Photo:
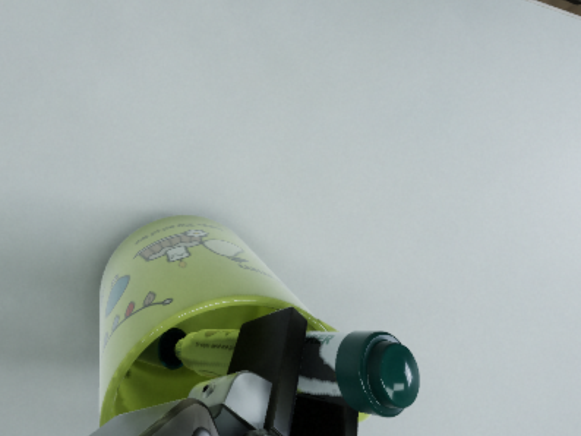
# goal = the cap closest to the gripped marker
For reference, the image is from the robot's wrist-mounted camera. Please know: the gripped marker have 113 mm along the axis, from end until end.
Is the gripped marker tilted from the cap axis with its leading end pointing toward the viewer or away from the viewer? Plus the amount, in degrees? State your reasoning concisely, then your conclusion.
If it were straight, the gripped marker would be seen about 34° from end-on
It's seen about 29° from end-on
Its tail end leans 34 - 29 = 5° toward the viewer, so its leading end points away from the viewer
=> Away, 5 deg

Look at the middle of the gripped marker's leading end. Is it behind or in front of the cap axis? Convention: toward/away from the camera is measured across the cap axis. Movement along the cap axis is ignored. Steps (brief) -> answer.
Leading end at [175, 348], cap at [174, 348]
Gap along the axis ≈ 5.6 mm
Pushed straight in, it lands at [169, 347]
Its miss has a component of 5.3 px toward the viewer
Scale that way ≈ 1.86 px/mm
Offset = 5.3 / 1.86 = 2.8 mm
=> In front

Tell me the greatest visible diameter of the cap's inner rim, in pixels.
36 px

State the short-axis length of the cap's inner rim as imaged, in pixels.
28 px

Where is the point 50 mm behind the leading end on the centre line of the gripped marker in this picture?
[244, 356]

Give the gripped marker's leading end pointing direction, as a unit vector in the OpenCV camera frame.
[-0.50, 0.26, 0.82]
